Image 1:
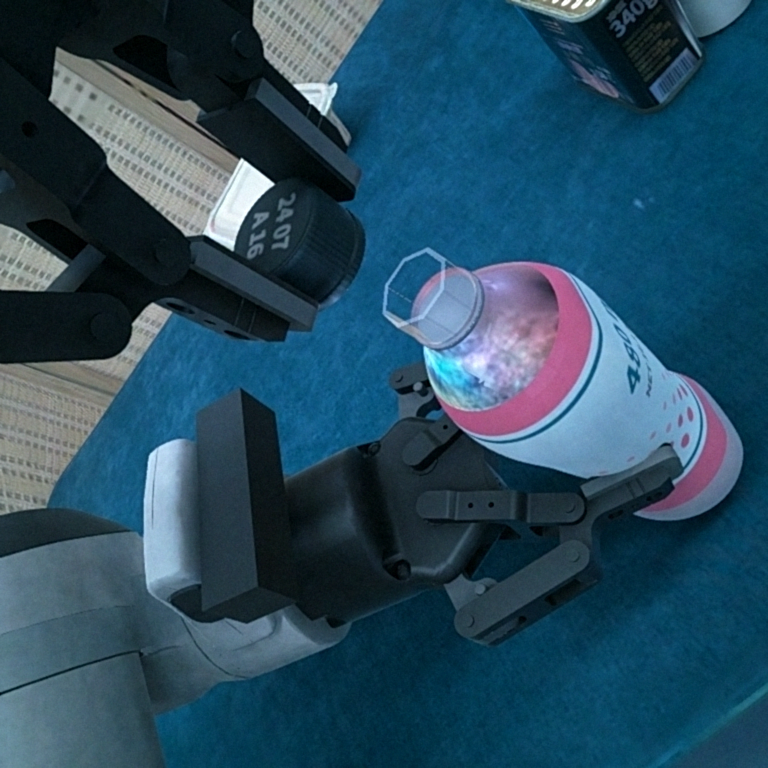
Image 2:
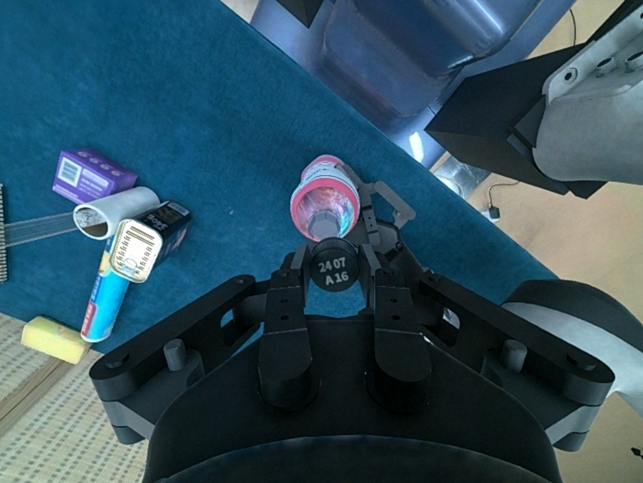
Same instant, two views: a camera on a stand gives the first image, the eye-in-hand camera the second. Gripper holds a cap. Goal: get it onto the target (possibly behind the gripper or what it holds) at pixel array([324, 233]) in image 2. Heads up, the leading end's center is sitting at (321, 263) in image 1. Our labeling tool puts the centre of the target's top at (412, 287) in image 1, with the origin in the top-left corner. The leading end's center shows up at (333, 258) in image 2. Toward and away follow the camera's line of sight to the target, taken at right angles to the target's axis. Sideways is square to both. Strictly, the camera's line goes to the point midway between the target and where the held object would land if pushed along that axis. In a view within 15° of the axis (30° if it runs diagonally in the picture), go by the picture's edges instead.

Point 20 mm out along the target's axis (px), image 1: (365, 256)
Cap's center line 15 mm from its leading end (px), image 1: (281, 235)
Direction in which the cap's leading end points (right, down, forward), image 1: [0.60, 0.33, 0.73]
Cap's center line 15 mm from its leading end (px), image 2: (334, 268)
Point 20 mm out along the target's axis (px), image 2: (324, 245)
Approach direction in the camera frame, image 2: [0.02, -0.45, 0.89]
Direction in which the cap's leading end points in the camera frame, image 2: [0.03, -0.34, 0.94]
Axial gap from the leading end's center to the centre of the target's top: 30.0 mm
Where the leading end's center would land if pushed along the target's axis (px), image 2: (332, 238)
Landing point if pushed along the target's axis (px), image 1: (396, 307)
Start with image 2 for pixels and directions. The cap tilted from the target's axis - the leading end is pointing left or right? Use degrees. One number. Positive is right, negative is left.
0
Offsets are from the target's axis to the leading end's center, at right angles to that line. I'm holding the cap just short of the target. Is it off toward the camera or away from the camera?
It's off away from the camera.
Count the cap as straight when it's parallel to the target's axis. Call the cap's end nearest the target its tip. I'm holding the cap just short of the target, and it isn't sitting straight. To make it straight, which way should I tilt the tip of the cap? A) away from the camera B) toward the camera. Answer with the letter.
B
